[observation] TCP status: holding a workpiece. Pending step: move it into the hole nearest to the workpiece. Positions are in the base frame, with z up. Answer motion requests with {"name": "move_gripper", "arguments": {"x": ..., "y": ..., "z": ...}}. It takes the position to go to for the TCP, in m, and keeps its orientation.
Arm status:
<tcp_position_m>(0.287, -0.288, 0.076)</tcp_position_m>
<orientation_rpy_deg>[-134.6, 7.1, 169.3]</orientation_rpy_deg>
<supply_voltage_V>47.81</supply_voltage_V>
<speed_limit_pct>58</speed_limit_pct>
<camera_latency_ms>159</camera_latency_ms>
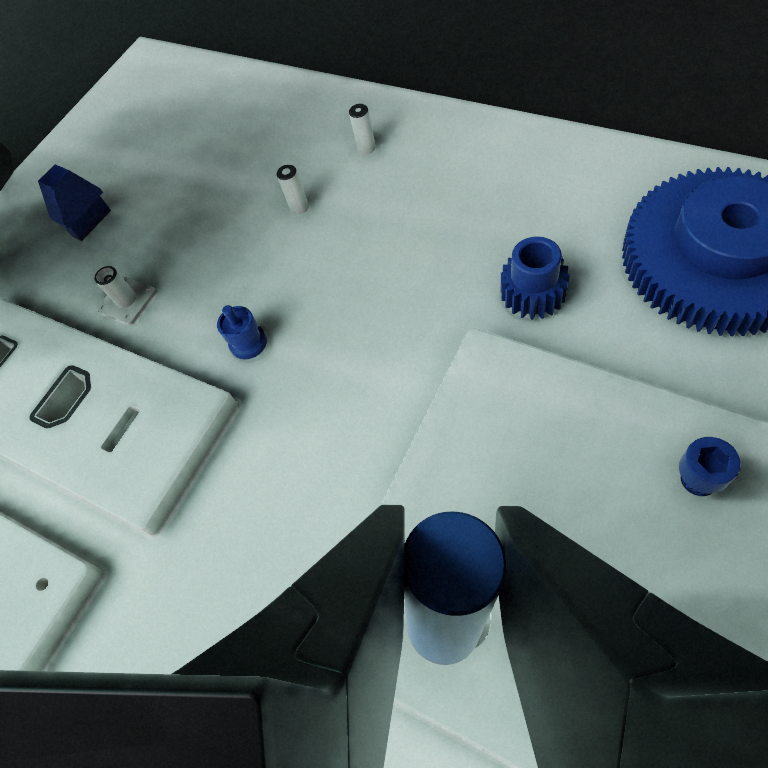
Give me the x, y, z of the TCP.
(0.287, -0.288, 0.076)

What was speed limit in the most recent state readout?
58%
